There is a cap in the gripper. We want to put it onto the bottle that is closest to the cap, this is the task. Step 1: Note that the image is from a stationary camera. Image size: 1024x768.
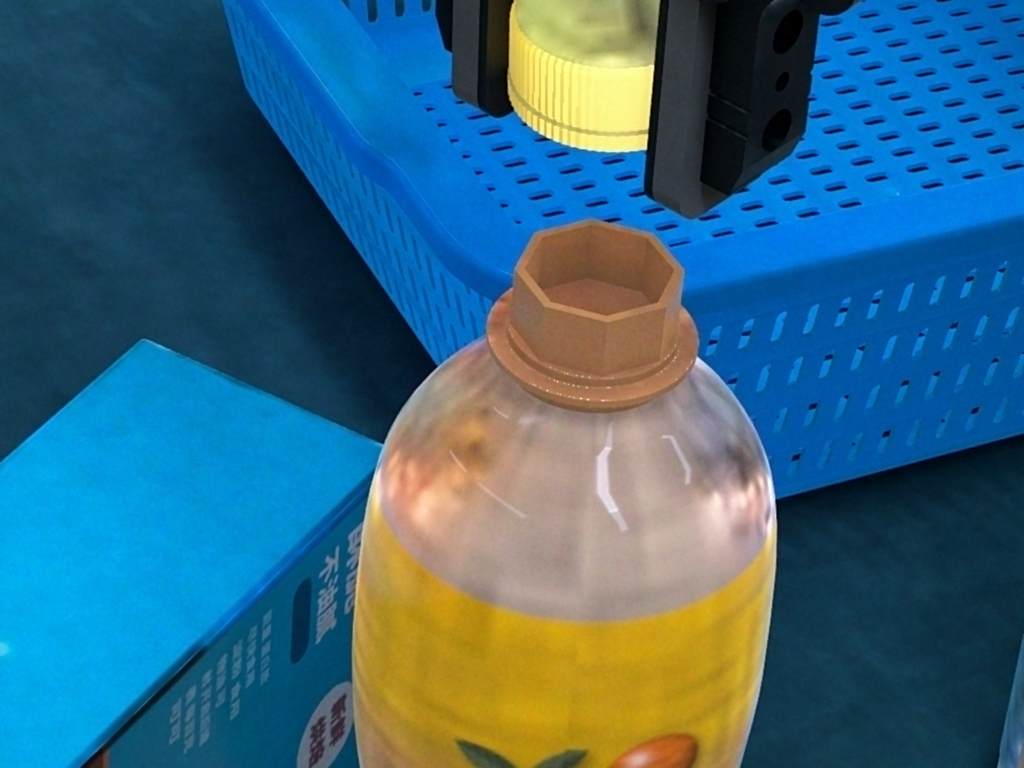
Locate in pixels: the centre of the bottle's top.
[599, 268]
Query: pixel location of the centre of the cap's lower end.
[615, 88]
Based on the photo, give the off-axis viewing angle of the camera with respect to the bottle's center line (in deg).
53 degrees
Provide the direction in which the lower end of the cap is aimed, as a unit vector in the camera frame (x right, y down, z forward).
[0.01, 0.76, 0.65]
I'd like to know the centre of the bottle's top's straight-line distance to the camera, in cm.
53.3 cm
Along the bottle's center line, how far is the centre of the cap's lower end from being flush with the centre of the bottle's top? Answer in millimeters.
31.9 mm
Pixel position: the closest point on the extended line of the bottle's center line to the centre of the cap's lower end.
[616, 89]
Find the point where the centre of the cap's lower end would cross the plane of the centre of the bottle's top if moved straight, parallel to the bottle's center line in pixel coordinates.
[598, 268]
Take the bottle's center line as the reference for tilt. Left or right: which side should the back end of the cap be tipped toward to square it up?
Right
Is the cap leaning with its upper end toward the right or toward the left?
Its upper end is leaning toward the left.
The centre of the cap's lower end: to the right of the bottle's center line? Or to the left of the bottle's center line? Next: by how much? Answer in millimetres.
Left, 0.2 mm
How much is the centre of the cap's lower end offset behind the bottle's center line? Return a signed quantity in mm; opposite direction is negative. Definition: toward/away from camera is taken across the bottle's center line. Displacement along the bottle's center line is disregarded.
0.1
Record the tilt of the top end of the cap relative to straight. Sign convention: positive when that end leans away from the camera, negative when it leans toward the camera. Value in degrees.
-2°
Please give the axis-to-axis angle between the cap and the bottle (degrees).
5 degrees
